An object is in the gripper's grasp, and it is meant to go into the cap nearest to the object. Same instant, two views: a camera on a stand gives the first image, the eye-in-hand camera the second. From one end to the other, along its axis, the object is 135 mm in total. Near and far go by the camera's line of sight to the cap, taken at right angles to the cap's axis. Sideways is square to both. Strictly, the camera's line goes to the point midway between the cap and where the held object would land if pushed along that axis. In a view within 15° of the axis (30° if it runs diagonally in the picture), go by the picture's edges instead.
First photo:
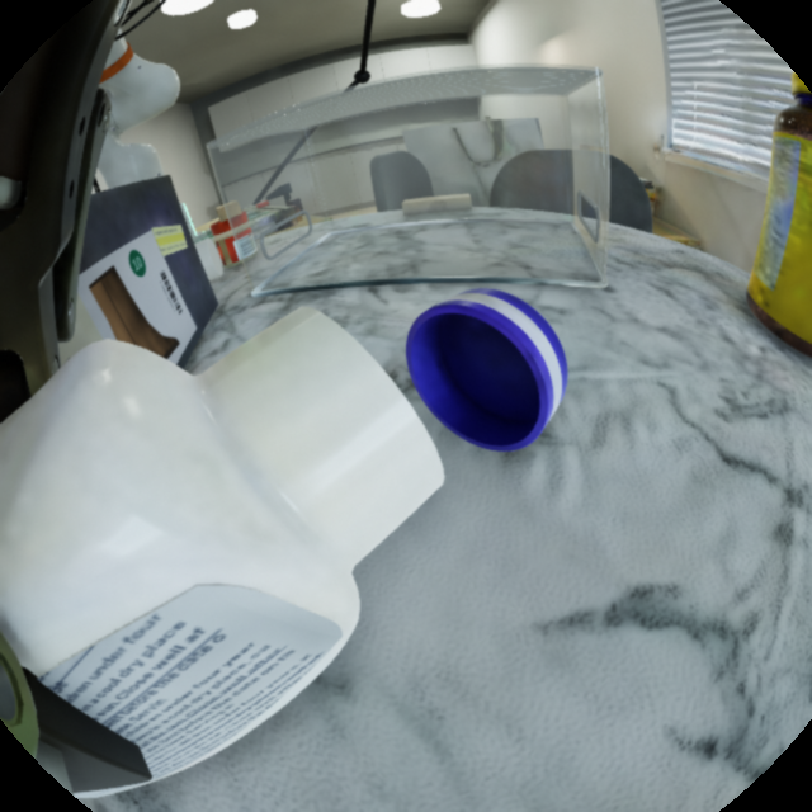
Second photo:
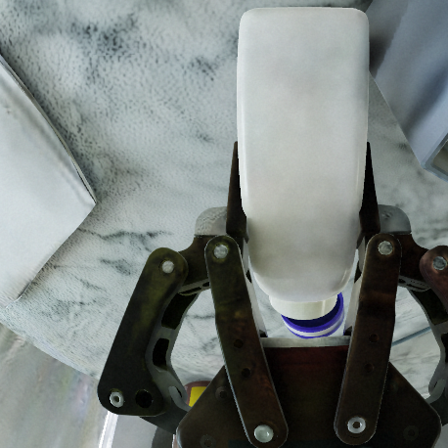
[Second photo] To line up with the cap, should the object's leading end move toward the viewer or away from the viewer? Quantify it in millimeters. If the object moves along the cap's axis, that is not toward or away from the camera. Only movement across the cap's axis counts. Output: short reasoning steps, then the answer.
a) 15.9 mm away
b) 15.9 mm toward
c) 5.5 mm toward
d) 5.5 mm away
The second photo: leading end at [302, 295], cap at [310, 302]
The first photo: leading end at [363, 401], cap at [470, 383]
Let g be the gap along the axis, d the offset away from the second photo's camera, and s the offset to the right in the second photo
s ≈ -3.0 mm
In the second photo it looks 4.5 mm out along the axis: 0.57 g + 0.82 d + 0.01 s = 4.5
In the first photo it looks -9.4 mm across the axis (down is positive): 0.72 d - 0.69 s = -9.4
Solving: g = 30.9 mm, d = -15.9 mm
Answer: a

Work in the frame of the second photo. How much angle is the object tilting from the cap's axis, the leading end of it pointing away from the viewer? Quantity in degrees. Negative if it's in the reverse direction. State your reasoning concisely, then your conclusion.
Leading end at [302, 295]
50 mm back along its center line: [302, 212]
If it were straight, that would be at [283, 227]
The difference has a component of 12.8 px away from the viewer
At about 1.57 px/mm, that's 12.8 / 1.57 = 8.2 mm
Its back end leans asin(8.2 / 50) = 9° that way, so its leading end points toward the viewer
Answer: -9

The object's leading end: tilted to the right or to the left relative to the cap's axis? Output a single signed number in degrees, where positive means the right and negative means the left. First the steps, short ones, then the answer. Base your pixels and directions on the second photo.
Leading end at [302, 295]
50 mm back along its center line: [302, 212]
If it were straight, that would be at [283, 227]
The difference has a component of 22.9 px to the right
At about 2.34 px/mm, that's 22.9 / 2.34 = 9.8 mm
Its back end leans asin(9.8 / 50) = 11° that way, so its leading end points to the left
Answer: -11
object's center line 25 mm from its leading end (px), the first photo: [239, 504]
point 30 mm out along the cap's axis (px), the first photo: [383, 464]
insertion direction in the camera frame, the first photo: [0.65, -0.54, 0.54]
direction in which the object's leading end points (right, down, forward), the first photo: [0.73, -0.62, 0.31]
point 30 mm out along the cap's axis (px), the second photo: [302, 272]
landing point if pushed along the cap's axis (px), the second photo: [312, 325]
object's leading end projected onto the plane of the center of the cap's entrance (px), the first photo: [470, 321]
